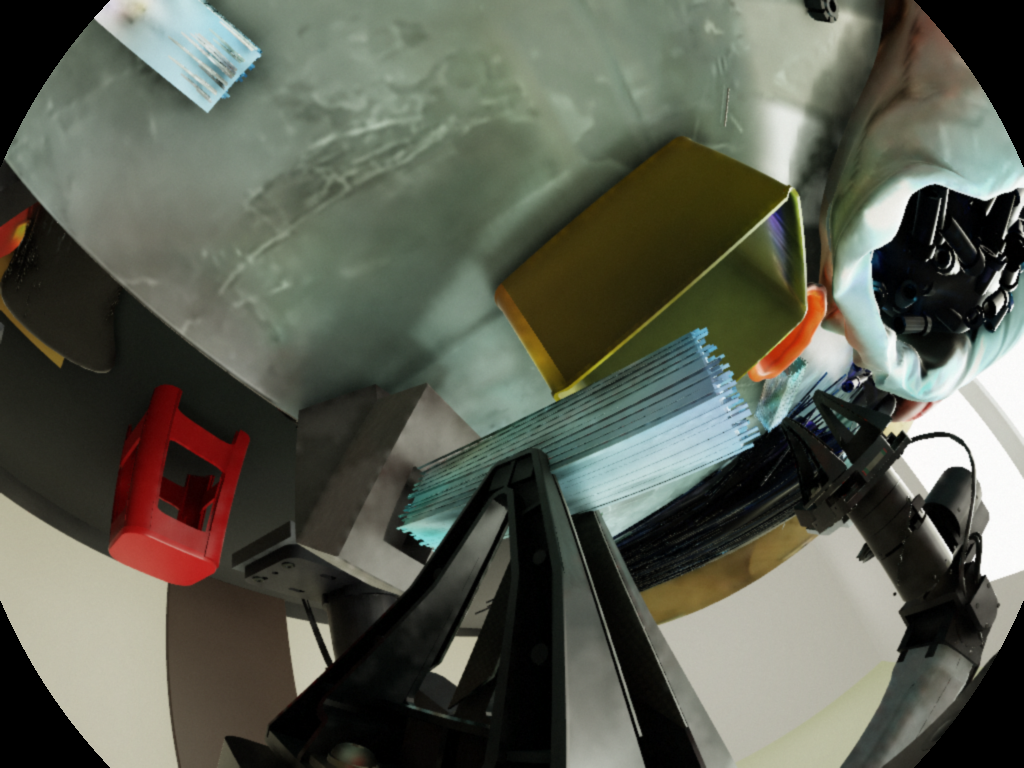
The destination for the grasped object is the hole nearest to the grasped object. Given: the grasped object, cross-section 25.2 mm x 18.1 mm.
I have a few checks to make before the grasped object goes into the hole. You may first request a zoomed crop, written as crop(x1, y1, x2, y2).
crop(260, 210, 750, 700)
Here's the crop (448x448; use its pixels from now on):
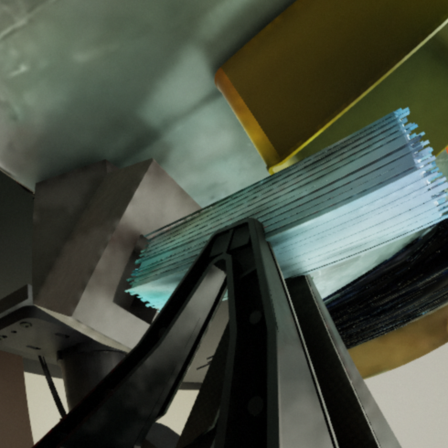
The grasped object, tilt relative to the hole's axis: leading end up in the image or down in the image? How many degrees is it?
Down, 14°
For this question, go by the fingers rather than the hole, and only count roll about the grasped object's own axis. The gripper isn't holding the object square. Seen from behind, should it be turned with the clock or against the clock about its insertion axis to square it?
It should be turned against the clock.
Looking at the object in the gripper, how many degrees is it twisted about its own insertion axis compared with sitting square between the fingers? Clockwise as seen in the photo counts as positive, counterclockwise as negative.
6°
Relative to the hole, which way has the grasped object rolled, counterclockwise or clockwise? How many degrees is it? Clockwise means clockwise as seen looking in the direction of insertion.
Clockwise, 5°
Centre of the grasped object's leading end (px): (150, 275)
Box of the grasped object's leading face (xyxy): [123, 235, 172, 315]
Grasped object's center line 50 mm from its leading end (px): (263, 230)
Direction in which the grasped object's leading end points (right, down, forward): [-0.75, 0.44, 0.49]
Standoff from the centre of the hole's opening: 4.1 mm
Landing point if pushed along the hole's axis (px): (143, 274)
